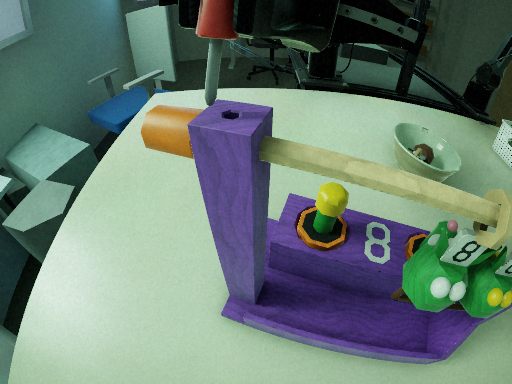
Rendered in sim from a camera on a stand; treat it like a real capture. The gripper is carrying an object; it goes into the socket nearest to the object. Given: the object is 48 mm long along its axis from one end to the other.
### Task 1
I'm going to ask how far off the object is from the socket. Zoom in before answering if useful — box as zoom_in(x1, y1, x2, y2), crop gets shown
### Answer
zoom_in(150, 0, 270, 120)
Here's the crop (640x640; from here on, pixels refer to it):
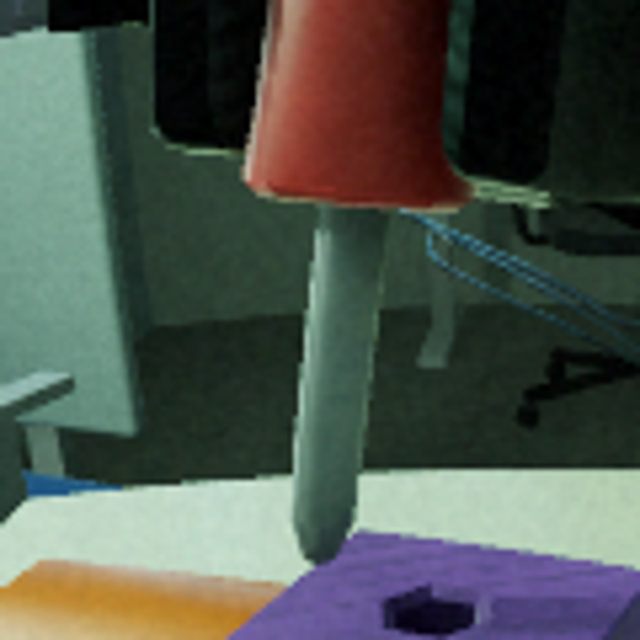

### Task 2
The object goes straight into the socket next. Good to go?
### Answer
Not yet. Tilt the object's tail end 10° left and 5° toward the camera, pivoting on its leading end. Shift the object 7 mm right and 2 mm toward the camera. Then slide it straight in.

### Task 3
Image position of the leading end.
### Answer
[318, 561]

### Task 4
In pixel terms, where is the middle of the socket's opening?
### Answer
[436, 609]

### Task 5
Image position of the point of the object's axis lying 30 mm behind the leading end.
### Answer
[370, 108]

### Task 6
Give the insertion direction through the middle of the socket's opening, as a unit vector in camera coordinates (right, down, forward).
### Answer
[0.00, 0.69, 0.72]

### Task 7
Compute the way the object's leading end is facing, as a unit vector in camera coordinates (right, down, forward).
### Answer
[-0.16, 0.77, 0.62]

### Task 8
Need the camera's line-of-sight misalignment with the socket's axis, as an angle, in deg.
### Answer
63°

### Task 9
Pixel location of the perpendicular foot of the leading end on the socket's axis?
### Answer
[433, 562]

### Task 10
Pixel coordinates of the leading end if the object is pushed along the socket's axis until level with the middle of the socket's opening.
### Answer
[324, 607]
